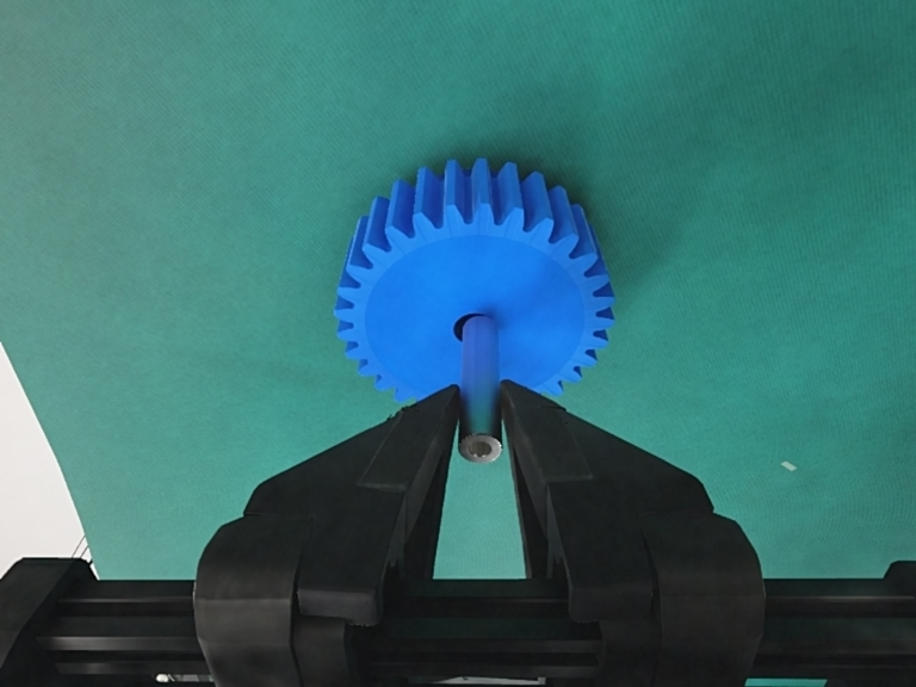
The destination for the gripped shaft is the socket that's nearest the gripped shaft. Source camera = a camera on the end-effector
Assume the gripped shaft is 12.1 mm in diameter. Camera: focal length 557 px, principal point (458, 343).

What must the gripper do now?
Tilt the gripped shaft's back end 5° to the far side, pivoting on its leading end. Move the gripped shaft 2.1 mm left and 3.5 mm to the far side. Then slide it straight in.
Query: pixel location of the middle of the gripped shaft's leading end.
(480, 329)
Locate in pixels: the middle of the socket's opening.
(474, 329)
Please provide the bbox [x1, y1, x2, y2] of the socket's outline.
[454, 314, 494, 344]
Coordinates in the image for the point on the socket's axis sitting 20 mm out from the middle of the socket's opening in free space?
(475, 370)
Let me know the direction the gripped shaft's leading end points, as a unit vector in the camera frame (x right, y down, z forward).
[0.03, -0.62, 0.79]
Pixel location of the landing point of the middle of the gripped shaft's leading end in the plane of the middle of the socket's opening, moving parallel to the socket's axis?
(480, 321)
